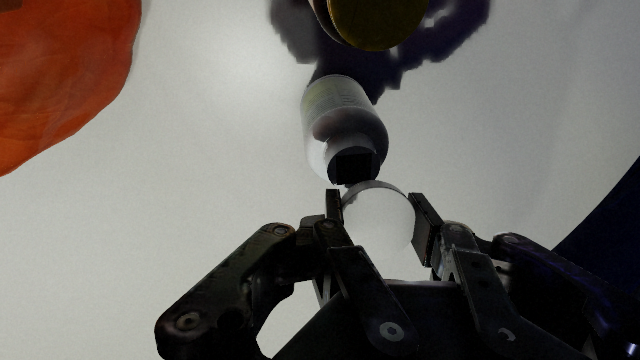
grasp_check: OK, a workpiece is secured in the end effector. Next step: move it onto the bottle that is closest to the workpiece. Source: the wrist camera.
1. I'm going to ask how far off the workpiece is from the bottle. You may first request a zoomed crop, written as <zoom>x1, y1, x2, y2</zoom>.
<zoom>290, 130, 440, 280</zoom>
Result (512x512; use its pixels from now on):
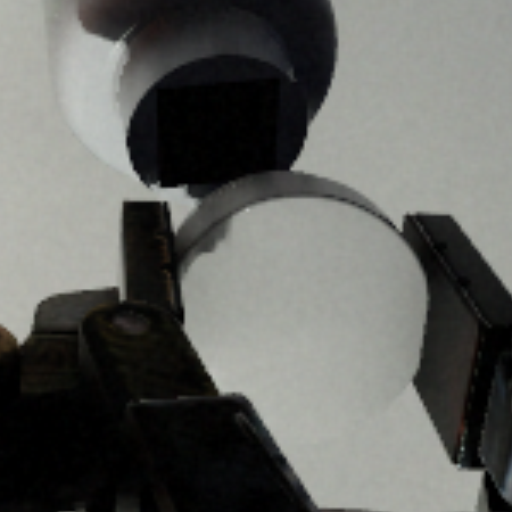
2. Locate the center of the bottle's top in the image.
(217, 134)
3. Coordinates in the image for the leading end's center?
(277, 280)
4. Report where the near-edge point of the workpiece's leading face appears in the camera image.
(241, 177)
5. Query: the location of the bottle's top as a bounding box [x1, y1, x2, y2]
[125, 54, 309, 207]
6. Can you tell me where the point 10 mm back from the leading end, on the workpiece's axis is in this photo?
(288, 305)
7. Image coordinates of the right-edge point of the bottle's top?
(307, 104)
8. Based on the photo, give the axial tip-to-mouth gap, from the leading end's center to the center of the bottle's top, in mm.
27.8
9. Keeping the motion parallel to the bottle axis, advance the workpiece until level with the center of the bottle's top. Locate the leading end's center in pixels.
(242, 177)
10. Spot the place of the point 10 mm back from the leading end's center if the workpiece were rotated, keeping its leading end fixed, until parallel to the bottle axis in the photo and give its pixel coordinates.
(292, 325)
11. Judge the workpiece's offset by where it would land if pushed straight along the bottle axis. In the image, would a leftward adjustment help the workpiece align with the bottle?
Yes
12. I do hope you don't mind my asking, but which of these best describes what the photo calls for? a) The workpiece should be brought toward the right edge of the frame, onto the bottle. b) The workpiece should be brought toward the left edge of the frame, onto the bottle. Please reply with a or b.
b
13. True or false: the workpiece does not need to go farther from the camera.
True
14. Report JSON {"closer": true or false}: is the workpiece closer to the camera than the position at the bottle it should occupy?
{"closer": false}
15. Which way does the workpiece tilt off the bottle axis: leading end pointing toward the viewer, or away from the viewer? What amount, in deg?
21° away
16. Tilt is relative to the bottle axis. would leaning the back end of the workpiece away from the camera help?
yes
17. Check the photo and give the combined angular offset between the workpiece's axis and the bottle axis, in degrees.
21
